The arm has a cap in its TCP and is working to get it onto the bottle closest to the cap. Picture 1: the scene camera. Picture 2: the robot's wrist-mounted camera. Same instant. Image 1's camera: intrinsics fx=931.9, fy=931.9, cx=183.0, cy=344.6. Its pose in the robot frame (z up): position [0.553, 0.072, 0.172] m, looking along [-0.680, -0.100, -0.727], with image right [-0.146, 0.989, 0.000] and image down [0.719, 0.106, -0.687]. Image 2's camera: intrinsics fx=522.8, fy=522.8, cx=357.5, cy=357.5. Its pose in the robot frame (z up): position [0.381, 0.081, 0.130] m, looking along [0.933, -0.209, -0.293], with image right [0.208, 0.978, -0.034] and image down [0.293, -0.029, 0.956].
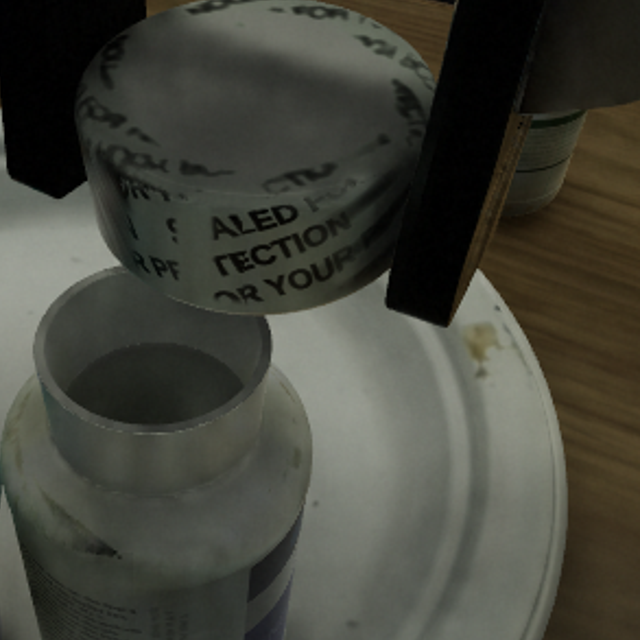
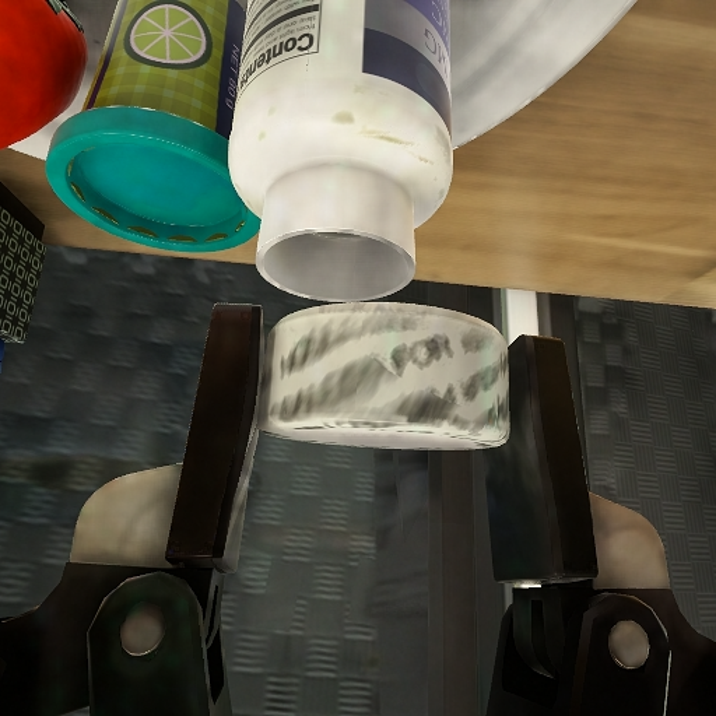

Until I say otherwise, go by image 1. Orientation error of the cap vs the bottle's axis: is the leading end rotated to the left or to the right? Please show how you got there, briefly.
Leading end at (255, 205)
10 mm back along its center line: (256, 138)
If it were straight, that would be at (260, 135)
The difference has a component of 4.2 px to the left
At about 8.8 px/mm, that's 4.2 / 8.8 = 0.5 mm
Its tail end leans asin(0.5 / 10) = 3° that way, so its leading end points to the right
So: Right
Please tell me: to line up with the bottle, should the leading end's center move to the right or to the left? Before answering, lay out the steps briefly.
Leading end at (255, 205), bottle at (153, 339)
Gap along the axis ≈ 17.1 mm
Pushed straight on, it lands at (248, 306)
Its miss has a component of 95.0 px to the right
Scale that way ≈ 7.53 px/mm
Offset = 95.0 / 7.53 = 12.6 mm
So: Left
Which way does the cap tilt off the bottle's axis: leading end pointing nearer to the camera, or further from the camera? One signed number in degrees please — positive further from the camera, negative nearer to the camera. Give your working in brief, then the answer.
Leading end at (255, 205)
10 mm back along its center line: (256, 138)
If it were straight, that would be at (260, 135)
The difference has a component of 2.3 px nearer to the camera
At about 5.04 px/mm, that's 2.3 / 5.04 = 0.5 mm
Its tail end leans asin(0.5 / 10) = 3° that way, so its leading end points further from the camera
So: 3
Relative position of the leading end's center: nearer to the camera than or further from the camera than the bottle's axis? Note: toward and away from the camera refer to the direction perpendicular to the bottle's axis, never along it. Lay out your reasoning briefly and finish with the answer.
Image 1: leading end at (255, 205), bottle at (153, 339)
Image 2: leading end at (387, 338), bottle at (335, 270)
Let g be the gap along the axis, d the offset away from image 1's camera, and s the offset to the right in image 1
s ≈ 12.6 mm
In image 1 it looks 15.8 mm out along the axis: 0.69 g + 0.72 d - 0.05 s = 15.8
In image 2 it looks 10.6 mm out along the axis: 0.9 g - 0.41 d - 0.17 s = 10.6
Solving: g = 17.1 mm, d = 6.4 mm
So: Further
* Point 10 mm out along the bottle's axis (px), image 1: (151, 282)
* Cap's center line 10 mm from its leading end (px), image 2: (384, 397)
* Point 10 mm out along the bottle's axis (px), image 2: (333, 318)
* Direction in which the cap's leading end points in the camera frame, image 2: [0.06, -0.97, 0.24]
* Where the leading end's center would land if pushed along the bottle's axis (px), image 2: (389, 246)
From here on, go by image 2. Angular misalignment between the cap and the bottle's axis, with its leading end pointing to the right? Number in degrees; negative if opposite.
2
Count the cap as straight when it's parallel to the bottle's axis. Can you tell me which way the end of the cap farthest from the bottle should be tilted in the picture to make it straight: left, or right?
Right
